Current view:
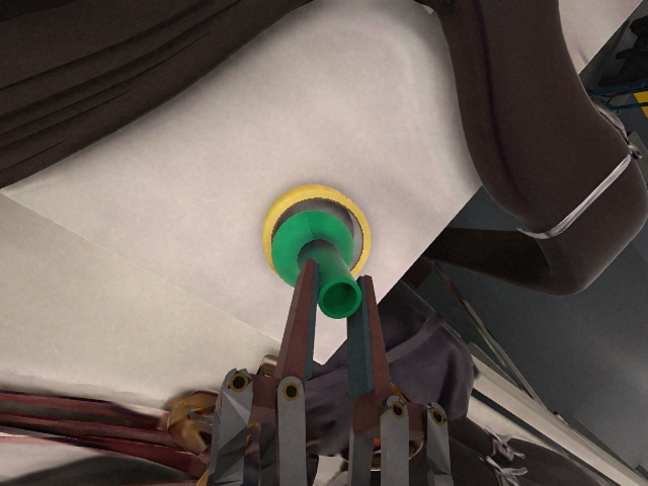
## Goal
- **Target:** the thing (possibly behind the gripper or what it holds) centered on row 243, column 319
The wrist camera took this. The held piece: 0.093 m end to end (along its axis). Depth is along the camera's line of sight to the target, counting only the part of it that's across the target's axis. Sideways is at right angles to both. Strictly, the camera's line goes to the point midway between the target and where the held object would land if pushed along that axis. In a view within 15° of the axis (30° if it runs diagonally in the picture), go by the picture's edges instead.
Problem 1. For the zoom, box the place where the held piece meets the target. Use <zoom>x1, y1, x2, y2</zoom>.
<zoom>220, 170, 420, 370</zoom>
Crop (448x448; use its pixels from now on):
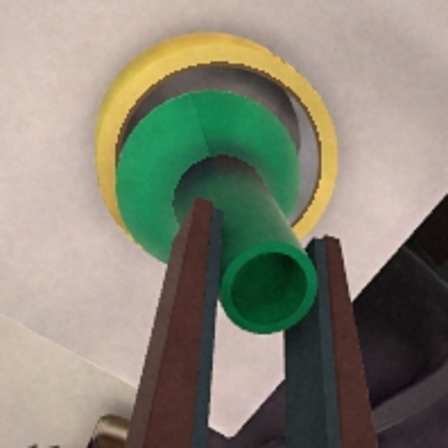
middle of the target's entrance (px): (222, 164)
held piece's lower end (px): (209, 182)
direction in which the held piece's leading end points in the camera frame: [-0.18, -0.25, 0.95]

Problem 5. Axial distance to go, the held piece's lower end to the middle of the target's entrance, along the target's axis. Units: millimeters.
Hard to tell from this far: about 0 to 15 mm. A closer look would help.
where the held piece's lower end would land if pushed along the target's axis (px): (206, 174)

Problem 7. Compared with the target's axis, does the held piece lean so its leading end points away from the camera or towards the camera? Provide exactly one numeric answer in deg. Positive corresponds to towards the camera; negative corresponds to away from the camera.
-3

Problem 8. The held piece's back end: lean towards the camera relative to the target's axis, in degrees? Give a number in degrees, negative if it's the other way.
+3

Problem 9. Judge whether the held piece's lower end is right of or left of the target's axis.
left

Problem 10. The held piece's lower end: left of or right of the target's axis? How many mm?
7.3 mm left
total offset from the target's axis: 7.4 mm
